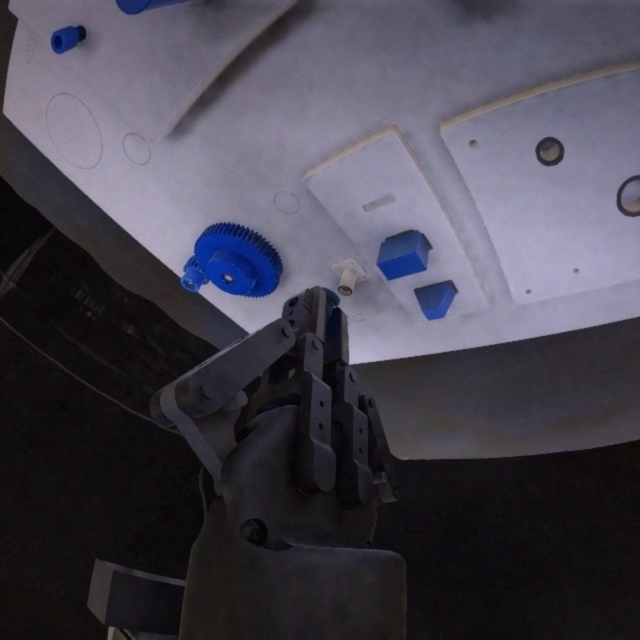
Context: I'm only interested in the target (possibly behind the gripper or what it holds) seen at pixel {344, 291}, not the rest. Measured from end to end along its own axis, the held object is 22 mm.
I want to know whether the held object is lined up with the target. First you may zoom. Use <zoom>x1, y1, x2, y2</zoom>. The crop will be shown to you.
<zoom>280, 230, 380, 330</zoom>
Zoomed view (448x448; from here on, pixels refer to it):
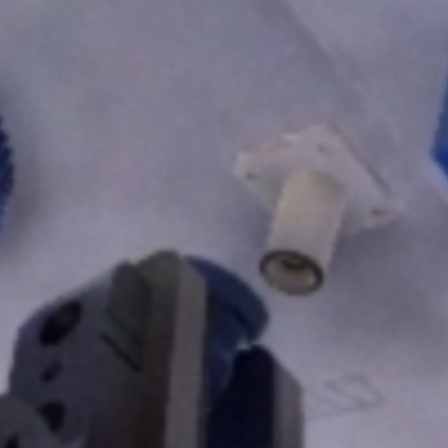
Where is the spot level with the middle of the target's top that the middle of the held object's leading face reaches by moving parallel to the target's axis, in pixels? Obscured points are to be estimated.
[233, 259]
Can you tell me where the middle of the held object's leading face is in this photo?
[223, 289]
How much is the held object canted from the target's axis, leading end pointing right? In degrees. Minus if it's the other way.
+14
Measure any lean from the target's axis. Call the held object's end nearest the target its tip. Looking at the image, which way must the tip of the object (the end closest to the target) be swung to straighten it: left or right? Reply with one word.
left
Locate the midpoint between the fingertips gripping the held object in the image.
[170, 383]
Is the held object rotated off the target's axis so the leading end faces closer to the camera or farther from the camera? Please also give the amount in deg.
closer, 16°
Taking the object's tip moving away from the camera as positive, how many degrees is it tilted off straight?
-16°
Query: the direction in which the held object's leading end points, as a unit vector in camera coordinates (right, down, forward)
[0.52, -0.81, 0.27]
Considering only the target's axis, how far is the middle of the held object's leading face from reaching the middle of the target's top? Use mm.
5.2 mm
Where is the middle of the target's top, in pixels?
[290, 274]
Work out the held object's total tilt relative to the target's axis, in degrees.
21°
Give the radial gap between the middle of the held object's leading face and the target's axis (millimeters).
7.7 mm
